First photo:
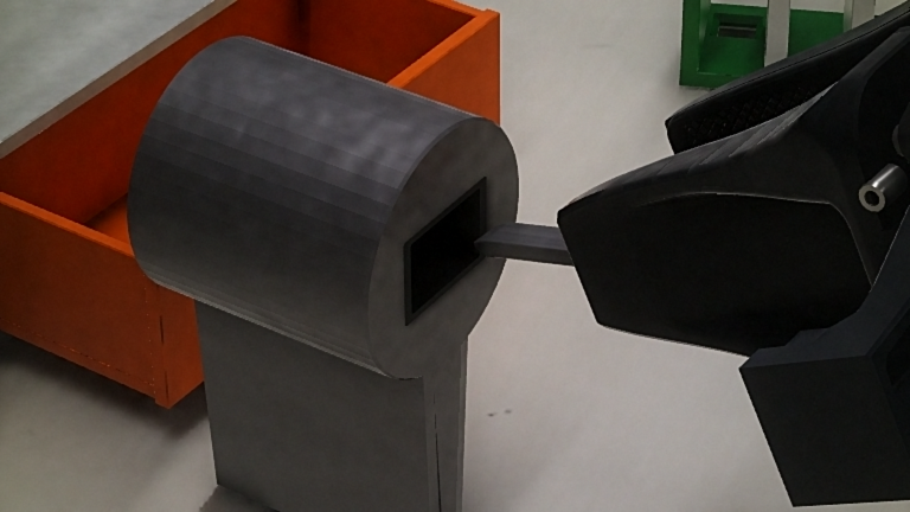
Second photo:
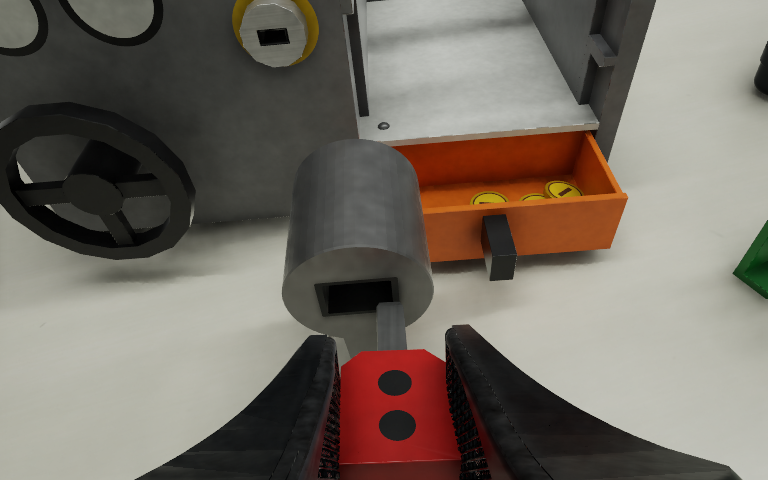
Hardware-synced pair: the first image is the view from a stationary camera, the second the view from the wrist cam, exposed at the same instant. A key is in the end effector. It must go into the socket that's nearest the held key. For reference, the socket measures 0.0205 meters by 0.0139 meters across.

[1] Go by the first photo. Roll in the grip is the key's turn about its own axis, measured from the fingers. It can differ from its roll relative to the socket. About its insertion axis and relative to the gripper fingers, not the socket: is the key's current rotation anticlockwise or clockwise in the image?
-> clockwise
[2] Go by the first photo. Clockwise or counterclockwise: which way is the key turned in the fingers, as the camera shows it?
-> clockwise
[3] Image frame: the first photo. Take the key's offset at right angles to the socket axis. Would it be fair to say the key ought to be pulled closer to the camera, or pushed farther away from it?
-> pulled
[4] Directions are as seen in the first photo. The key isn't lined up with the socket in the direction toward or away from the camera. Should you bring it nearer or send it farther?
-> Nearer
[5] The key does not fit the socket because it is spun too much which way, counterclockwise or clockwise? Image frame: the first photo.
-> clockwise
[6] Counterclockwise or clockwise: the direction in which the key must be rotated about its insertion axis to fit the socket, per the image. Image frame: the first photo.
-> counterclockwise
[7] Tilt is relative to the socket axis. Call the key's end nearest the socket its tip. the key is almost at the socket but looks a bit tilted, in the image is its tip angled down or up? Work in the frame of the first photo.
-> its tip is angled down.
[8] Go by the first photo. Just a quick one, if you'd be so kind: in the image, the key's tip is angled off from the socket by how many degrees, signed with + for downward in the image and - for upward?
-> +11°
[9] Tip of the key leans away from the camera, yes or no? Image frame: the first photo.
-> Yes
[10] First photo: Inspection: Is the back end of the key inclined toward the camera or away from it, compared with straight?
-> The back end is inclined 10° toward the camera.
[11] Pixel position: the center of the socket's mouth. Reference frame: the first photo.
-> [446, 250]
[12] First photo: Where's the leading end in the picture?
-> [483, 237]
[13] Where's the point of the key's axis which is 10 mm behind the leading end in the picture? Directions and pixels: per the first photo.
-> [532, 243]
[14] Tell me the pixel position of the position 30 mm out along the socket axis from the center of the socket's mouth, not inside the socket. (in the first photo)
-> [600, 308]
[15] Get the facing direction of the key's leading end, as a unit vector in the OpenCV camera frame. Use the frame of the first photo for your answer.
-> [-0.80, -0.09, 0.59]
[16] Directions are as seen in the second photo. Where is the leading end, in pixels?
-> [389, 303]
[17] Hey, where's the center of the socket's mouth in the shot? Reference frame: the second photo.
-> [358, 297]
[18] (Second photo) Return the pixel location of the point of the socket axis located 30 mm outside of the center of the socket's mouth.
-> [360, 389]
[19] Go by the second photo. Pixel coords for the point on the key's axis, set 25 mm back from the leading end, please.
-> [393, 363]
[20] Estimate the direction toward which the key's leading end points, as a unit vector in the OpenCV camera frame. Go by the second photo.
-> [-0.03, -0.53, 0.85]
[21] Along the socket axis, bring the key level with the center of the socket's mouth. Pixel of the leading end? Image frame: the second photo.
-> [389, 299]
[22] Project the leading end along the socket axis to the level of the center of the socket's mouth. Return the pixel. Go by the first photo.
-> [476, 234]
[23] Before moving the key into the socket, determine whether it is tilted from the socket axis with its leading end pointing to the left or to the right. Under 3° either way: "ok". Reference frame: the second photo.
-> ok
